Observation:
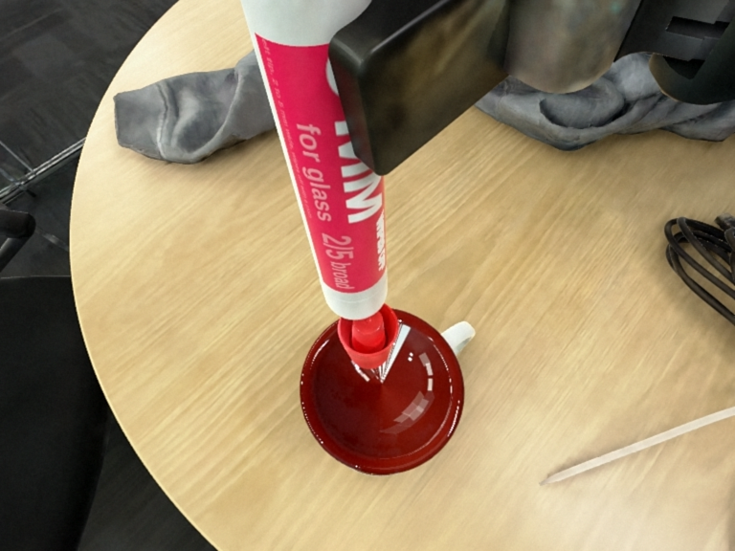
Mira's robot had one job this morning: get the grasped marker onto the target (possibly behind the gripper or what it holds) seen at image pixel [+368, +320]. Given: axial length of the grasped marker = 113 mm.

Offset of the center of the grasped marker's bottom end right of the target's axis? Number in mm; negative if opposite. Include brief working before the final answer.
Leading end at (356, 292), target at (368, 320)
Gap along the axis ≈ 6.2 mm
Pushed straight on, it lands at (357, 300)
Its miss has a component of 9.1 px left
Scale that way ≈ 3.31 px/mm
Offset = 9.1 / 3.31 = 2.7 mm
=> -2.7
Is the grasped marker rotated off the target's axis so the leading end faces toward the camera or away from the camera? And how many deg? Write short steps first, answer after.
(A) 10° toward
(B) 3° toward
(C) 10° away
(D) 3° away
If it were straight, the grasped marker would be seen about 24° from end-on
It's seen about 27° from end-on
Its back end leans 27 - 24 = 3° away from the camera, so its leading end points toward the camera
=> B
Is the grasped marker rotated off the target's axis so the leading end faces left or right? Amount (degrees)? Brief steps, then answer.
Leading end at (356, 292)
50 mm back along its center line: (338, 175)
If it were straight, that would be at (343, 186)
The difference has a component of 4.5 px left
At about 5.31 px/mm, that's 4.5 / 5.31 = 0.8 mm
Its back end leans asin(0.8 / 50) = 1° that way, so its leading end points right
=> right, 1°
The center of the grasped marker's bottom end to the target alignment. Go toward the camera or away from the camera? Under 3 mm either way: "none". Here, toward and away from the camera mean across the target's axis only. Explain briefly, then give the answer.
Leading end at (356, 292), target at (368, 320)
Gap along the axis ≈ 6.2 mm
Pushed straight on, it lands at (357, 300)
Its miss has a component of 21.3 px away from the camera
Scale that way ≈ 3.1 px/mm
Offset = 21.3 / 3.1 = 6.9 mm
=> toward
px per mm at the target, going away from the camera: 3.2
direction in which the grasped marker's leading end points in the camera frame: [0.04, 0.48, 0.88]
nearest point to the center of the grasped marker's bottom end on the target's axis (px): (367, 313)
